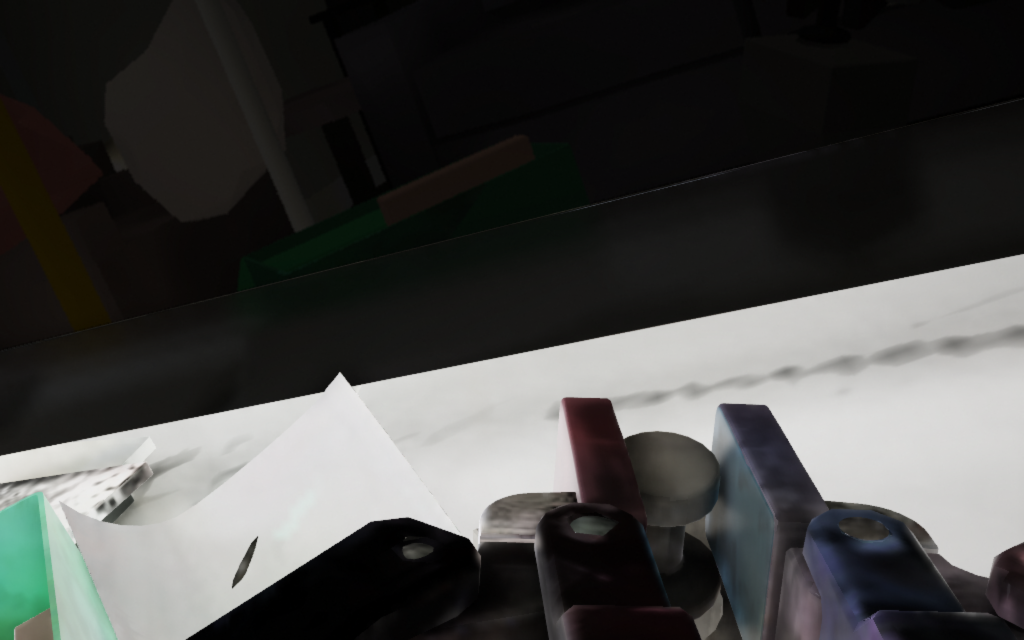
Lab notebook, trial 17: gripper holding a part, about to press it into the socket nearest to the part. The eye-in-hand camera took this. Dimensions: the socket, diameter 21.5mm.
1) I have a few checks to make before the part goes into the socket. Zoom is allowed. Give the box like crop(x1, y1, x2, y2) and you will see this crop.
crop(520, 350, 810, 640)
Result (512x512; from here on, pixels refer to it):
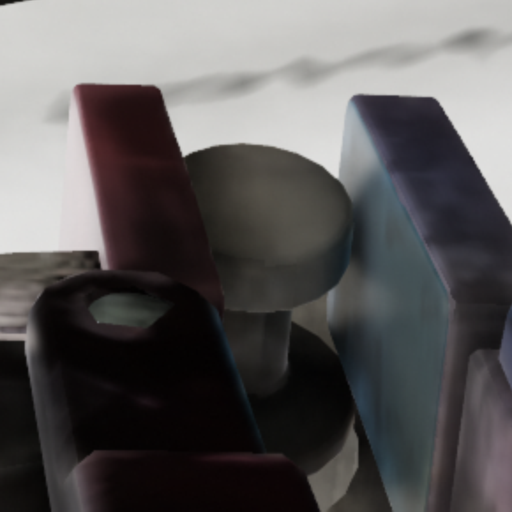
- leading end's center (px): [233, 409]
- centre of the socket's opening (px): [227, 437]
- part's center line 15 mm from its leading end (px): [246, 268]
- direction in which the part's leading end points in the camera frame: [-0.01, 0.86, 0.50]
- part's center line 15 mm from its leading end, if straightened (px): [246, 270]
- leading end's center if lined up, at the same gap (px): [229, 422]
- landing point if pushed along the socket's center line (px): [232, 423]
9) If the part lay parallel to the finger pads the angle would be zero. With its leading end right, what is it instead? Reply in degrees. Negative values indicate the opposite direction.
3
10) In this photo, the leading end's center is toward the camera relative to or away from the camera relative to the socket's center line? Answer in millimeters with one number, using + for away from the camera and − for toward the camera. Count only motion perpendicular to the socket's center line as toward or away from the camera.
1.7
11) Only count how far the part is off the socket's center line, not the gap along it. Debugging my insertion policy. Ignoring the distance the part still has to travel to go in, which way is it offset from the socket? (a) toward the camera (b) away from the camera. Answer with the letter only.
b
